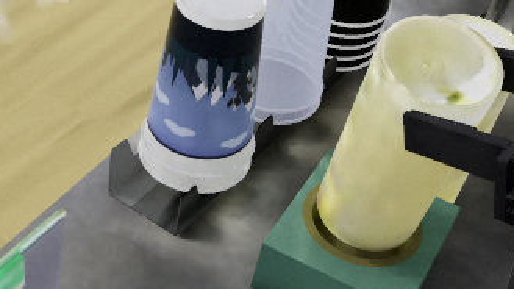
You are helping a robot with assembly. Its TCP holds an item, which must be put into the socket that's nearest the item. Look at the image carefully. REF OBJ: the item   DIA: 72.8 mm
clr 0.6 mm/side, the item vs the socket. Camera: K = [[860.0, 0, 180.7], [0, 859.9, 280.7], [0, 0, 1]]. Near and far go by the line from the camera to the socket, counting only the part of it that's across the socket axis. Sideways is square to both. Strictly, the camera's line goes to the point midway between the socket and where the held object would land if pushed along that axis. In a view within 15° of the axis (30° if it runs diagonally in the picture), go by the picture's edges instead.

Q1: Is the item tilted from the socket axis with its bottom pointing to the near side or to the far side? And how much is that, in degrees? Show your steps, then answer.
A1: Bottom at (366, 209)
50 mm back along its center line: (388, 165)
If it were straight, that would be at (387, 157)
The difference has a component of 6.5 px to the near side
At about 0.98 px/mm, that's 6.5 / 0.98 = 6.6 mm
Its top leans asin(6.6 / 50) = 8° that way, so its bottom points to the far side
Answer: far side, 8°

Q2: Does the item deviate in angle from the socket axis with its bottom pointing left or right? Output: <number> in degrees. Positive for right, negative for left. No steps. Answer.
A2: -3
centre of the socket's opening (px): (362, 220)
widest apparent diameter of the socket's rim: 104 px
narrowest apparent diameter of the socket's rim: 71 px
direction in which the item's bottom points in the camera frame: [-0.11, 0.51, 0.86]
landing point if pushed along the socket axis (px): (361, 221)
